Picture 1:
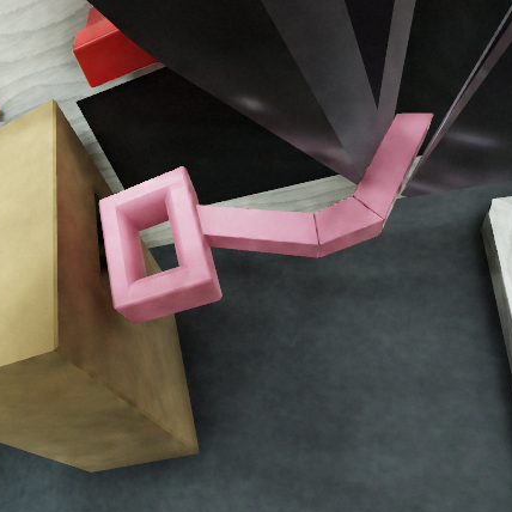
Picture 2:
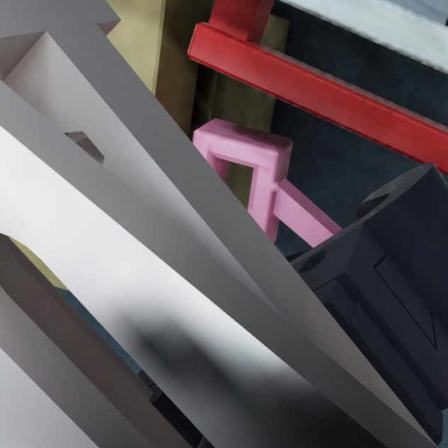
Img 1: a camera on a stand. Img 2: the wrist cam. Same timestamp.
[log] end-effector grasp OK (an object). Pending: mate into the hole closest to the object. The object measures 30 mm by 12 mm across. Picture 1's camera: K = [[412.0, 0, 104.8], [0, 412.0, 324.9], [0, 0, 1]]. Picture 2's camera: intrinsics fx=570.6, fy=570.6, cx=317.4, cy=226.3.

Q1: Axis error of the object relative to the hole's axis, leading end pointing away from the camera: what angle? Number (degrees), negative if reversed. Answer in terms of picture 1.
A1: 0
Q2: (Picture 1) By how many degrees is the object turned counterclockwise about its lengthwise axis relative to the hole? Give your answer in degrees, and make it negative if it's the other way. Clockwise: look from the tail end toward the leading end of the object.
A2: 9
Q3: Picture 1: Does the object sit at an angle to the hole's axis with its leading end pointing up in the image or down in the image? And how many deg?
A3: Up, 1°
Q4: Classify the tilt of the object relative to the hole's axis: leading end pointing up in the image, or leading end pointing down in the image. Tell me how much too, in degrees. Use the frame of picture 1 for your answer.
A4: Up, 1°
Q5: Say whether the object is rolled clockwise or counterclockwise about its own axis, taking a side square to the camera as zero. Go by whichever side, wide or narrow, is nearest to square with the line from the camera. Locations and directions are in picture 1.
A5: Clockwise
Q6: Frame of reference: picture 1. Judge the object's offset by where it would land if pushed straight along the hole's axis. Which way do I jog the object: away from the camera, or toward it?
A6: away
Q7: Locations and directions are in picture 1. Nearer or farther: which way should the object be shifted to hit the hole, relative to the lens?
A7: Farther
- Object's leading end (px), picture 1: [114, 262]
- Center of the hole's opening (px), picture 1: [108, 244]
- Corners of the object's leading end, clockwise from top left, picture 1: [96, 198], [116, 223], [132, 326], [112, 310]
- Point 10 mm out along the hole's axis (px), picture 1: [141, 231]
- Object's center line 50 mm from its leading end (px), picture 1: [342, 183]
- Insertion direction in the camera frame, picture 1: [-0.89, 0.28, 0.35]
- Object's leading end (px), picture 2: [197, 177]
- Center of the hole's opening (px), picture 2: [201, 119]
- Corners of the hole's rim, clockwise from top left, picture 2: [199, 59], [220, 59], [203, 171], [183, 180]
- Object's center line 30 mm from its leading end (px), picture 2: [308, 209]
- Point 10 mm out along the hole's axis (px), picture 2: [236, 128]
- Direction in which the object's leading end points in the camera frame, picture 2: [-0.95, -0.28, 0.14]
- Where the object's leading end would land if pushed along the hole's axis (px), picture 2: [182, 173]
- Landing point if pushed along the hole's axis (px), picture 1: [98, 268]
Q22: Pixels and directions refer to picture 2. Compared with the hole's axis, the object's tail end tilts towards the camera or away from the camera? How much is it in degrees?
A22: Away, 1°
